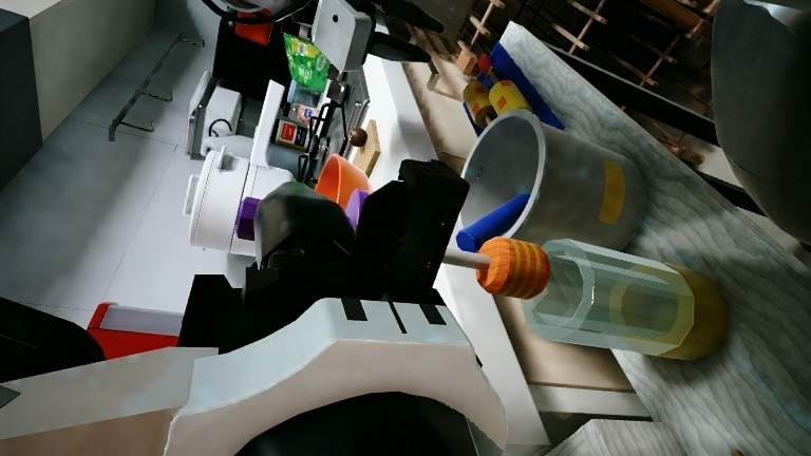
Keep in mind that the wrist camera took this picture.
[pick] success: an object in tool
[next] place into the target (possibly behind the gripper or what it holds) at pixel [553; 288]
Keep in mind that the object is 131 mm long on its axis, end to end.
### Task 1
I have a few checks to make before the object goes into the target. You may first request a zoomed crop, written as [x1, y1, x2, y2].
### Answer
[400, 160, 630, 390]
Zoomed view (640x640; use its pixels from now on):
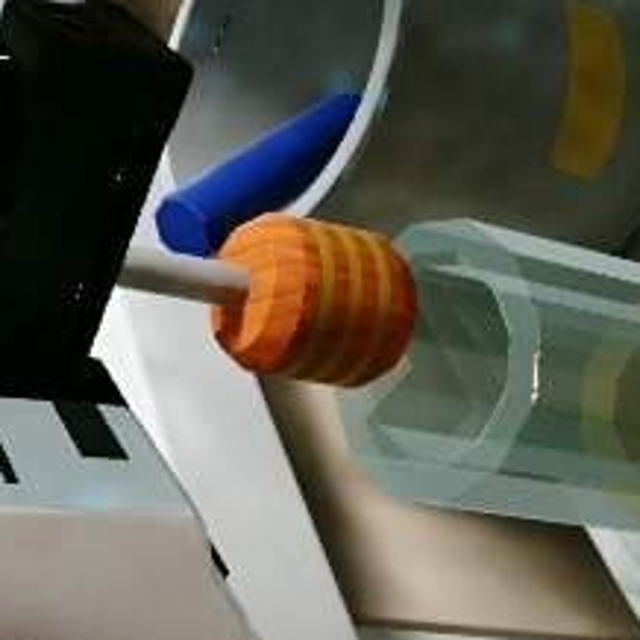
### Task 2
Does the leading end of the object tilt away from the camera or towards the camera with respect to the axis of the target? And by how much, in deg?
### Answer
Towards, 5°
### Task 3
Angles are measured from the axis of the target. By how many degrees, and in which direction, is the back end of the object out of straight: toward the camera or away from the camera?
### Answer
5°, away from the camera
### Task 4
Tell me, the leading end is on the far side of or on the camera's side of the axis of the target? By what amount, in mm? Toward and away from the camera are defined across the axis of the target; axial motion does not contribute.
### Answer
Far side, 5.6 mm
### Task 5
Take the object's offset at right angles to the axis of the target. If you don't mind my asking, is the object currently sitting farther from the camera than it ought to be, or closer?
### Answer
farther
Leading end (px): (377, 313)
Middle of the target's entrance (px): (425, 358)
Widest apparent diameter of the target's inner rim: 213 px
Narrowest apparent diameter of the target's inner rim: 149 px
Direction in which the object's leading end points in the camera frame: [0.94, 0.19, 0.28]
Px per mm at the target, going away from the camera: 4.3
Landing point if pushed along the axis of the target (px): (408, 320)
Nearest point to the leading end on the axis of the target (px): (394, 352)
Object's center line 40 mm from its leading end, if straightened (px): (172, 271)
